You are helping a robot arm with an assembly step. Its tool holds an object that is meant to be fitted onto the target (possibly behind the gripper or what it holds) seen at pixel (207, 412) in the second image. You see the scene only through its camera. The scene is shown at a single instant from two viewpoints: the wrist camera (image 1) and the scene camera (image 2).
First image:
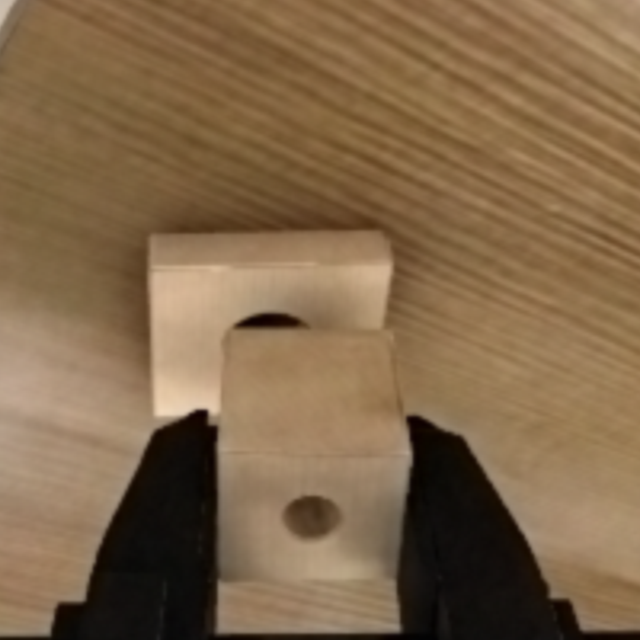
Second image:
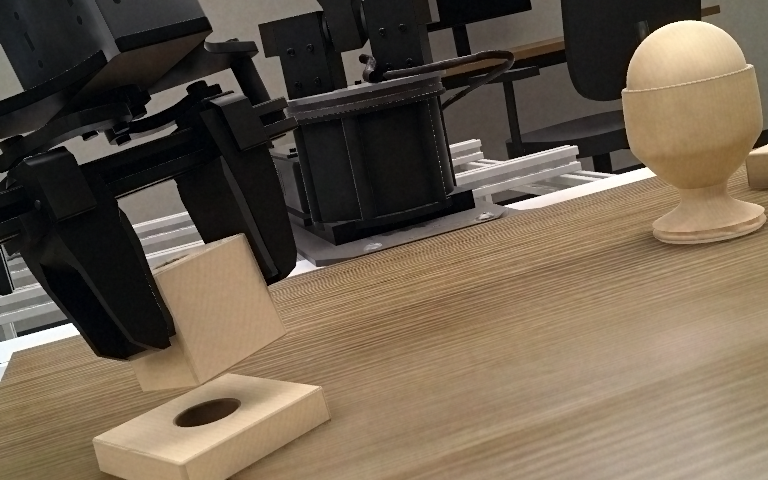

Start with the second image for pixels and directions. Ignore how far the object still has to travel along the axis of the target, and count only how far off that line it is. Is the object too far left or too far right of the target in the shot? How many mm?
Right, 5.5 mm
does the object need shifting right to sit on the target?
no
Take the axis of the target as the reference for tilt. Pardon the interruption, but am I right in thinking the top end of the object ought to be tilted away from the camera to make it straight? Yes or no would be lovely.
No
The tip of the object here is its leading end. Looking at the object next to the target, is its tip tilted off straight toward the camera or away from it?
Its tip is tilted off toward the camera.
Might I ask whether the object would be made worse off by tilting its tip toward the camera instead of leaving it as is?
Yes
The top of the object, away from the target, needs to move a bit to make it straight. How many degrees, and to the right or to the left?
9° to the right
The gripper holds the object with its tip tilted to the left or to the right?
The tip is tilted to the right.
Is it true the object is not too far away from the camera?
No
